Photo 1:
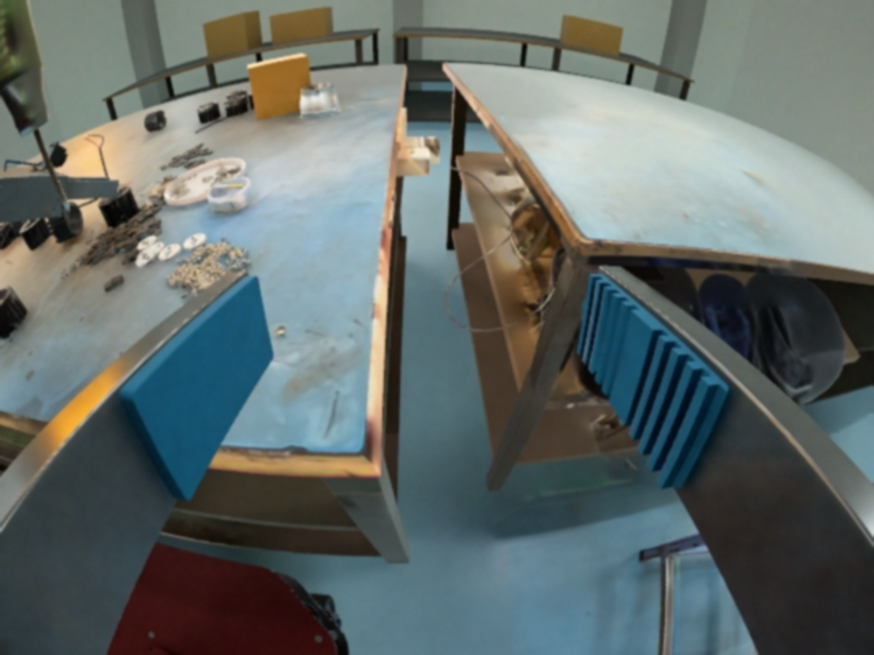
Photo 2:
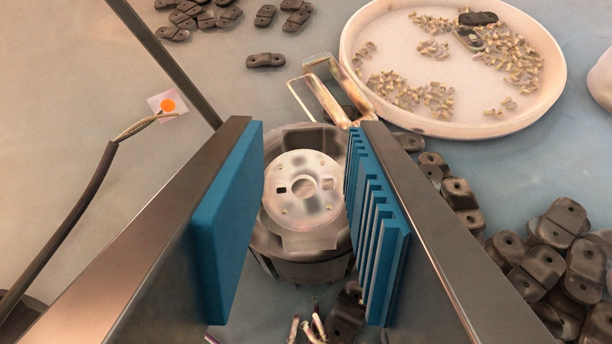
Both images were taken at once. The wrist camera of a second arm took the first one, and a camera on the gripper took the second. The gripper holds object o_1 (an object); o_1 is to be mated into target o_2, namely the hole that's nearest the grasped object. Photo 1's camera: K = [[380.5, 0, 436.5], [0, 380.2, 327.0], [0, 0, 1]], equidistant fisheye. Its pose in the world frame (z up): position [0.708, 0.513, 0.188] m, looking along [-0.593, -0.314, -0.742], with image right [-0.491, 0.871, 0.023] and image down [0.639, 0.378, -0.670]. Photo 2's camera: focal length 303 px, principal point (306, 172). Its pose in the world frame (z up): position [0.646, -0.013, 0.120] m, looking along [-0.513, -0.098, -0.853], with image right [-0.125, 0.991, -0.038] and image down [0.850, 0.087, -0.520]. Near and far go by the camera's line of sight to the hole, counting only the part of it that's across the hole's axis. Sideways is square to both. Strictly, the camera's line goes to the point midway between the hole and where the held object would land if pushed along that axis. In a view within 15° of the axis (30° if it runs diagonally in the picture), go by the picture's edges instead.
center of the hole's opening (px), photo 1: (113, 195)
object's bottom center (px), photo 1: (110, 195)
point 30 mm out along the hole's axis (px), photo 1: (105, 175)
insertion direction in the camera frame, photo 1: [-0.02, 0.67, 0.74]
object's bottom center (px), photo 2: (303, 190)
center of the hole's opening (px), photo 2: (305, 182)
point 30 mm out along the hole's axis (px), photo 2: (300, 118)
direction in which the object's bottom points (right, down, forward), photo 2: [-0.01, 0.44, 0.90]
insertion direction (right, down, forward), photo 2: [0.04, 0.52, 0.85]
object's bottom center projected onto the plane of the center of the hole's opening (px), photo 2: (304, 193)
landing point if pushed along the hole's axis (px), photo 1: (111, 197)
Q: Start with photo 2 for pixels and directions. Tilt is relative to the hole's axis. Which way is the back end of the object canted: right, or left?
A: It's canted right.
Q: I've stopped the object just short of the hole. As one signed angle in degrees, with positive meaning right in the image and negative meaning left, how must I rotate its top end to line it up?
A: -3°
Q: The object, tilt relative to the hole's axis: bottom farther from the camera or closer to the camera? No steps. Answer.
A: farther
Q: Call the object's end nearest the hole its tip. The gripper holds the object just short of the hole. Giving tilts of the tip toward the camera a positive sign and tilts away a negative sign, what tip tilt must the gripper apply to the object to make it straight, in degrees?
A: +6°
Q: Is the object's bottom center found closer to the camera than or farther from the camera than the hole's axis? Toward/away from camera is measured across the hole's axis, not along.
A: closer
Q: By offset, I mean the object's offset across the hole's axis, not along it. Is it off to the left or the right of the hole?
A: left
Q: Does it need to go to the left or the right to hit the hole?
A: right
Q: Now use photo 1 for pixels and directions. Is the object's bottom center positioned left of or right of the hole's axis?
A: left
